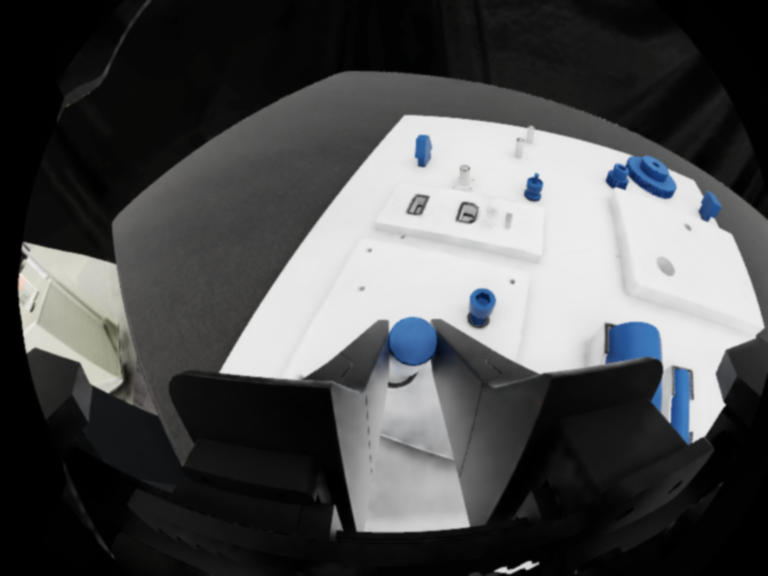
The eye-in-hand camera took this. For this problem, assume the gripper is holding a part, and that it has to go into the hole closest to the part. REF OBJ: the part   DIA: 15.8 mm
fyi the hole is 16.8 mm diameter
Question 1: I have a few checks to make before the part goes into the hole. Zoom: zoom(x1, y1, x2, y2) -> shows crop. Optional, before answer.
zoom(340, 250, 500, 410)
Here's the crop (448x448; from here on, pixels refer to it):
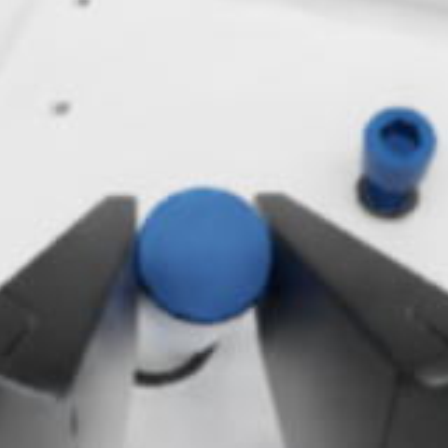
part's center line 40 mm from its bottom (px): x=199, y=268
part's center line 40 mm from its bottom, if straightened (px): x=154, y=193

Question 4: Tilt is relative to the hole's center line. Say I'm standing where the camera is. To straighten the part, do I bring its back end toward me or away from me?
Away

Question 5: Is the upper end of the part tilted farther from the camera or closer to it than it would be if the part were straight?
closer
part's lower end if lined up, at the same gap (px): x=153, y=317

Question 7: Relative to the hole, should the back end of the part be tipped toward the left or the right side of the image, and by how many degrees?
Toward the left side, 4 degrees

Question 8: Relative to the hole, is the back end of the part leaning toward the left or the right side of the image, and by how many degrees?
Toward the right side, 4 degrees
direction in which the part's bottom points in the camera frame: [0.02, 0.36, 0.93]
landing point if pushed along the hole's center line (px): x=185, y=318
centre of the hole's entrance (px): x=156, y=327
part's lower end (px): x=183, y=308
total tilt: 16 degrees
